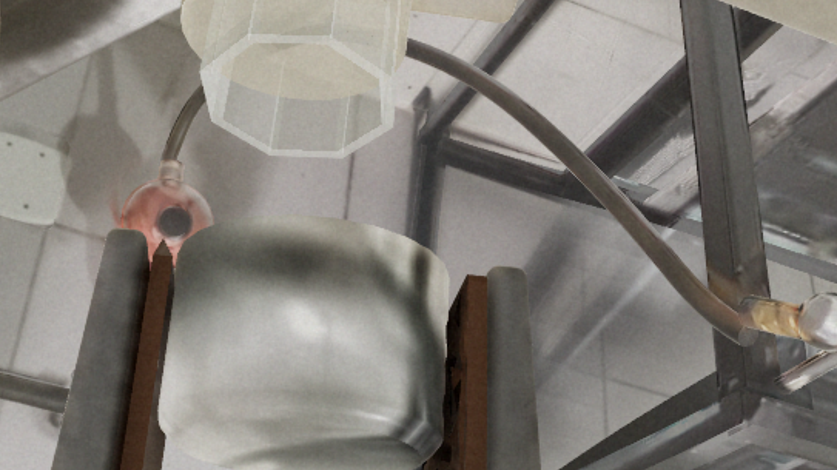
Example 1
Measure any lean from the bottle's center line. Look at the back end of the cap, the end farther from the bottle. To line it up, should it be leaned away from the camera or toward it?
Toward it
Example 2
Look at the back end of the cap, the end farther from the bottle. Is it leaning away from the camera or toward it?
Away
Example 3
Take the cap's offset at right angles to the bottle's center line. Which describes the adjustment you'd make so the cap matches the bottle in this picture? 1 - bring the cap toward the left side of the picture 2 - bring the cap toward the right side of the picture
1
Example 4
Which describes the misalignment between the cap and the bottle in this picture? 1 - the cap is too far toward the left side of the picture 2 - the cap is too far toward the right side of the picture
2
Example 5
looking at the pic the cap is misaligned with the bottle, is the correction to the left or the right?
to the left
